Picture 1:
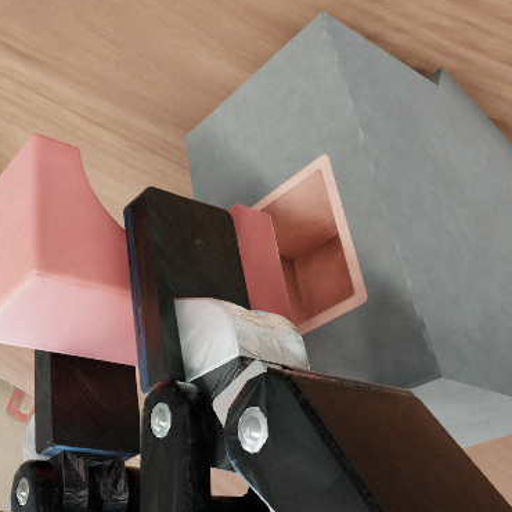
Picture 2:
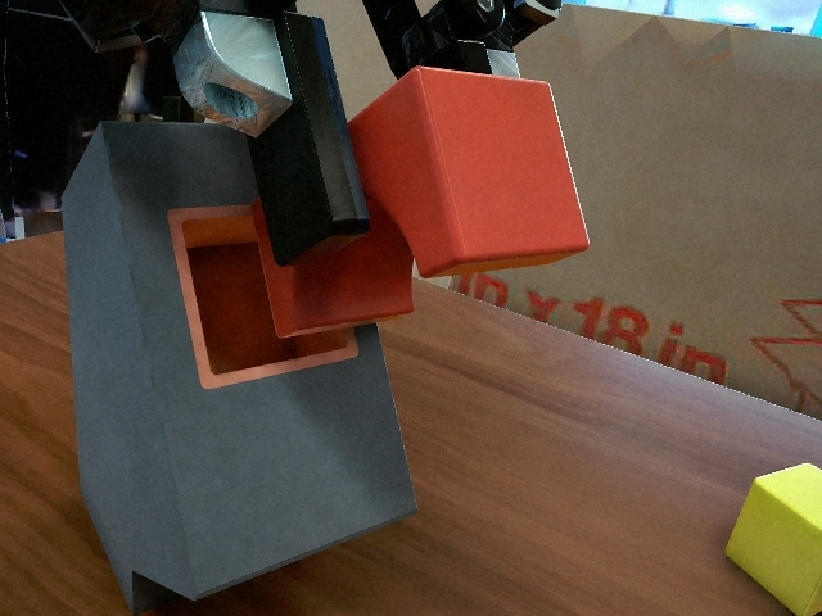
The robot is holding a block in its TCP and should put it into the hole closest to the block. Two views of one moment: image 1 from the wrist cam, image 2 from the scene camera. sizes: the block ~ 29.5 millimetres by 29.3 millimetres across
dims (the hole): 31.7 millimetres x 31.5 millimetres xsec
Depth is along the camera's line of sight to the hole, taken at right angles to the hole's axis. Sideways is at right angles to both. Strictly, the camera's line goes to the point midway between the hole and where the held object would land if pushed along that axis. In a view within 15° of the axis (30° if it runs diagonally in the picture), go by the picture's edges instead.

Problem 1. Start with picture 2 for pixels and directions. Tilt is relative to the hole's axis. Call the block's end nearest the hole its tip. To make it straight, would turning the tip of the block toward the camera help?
No
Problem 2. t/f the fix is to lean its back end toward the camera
true
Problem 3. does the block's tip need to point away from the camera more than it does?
yes
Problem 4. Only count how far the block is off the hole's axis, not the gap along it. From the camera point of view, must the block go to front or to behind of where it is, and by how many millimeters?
To front, 13.4 mm
